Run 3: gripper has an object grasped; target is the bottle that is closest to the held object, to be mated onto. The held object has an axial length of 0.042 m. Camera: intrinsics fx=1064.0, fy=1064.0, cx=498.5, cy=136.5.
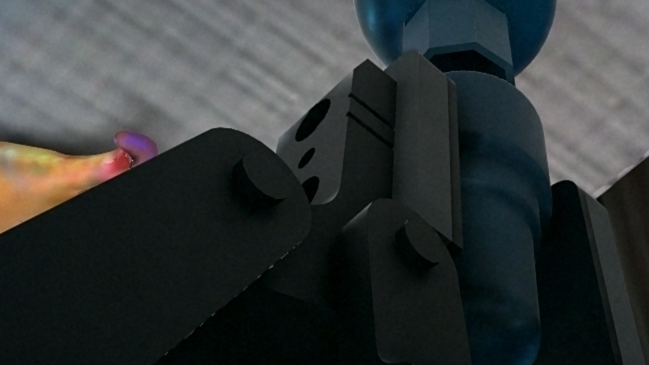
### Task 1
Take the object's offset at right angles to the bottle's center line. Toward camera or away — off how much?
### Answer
2 mm toward the camera.
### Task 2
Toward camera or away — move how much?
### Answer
2 mm away from the camera.
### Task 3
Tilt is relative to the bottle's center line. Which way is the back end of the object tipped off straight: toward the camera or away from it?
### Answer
The back end is tipped away from the camera.
